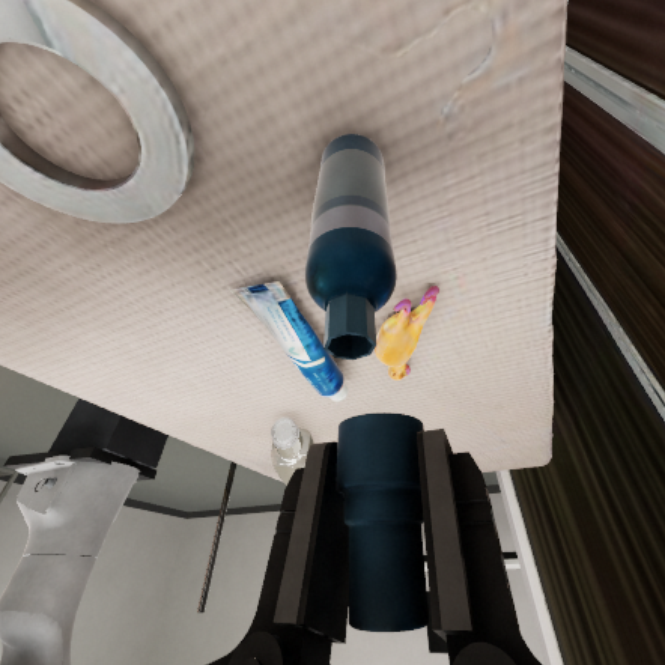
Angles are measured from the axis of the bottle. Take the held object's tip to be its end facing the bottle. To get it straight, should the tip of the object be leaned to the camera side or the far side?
Lean it 5° to the far side.
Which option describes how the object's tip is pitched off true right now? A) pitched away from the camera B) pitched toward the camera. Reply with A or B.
B
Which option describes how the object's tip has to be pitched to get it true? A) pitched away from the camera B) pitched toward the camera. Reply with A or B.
A
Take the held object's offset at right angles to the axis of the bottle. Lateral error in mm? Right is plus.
9.3 mm
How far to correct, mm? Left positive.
9.3 mm
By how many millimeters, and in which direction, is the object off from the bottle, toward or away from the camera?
3.0 mm toward the camera
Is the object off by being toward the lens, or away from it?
Toward the lens, 3.0 mm.
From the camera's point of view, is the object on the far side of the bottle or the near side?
The near side
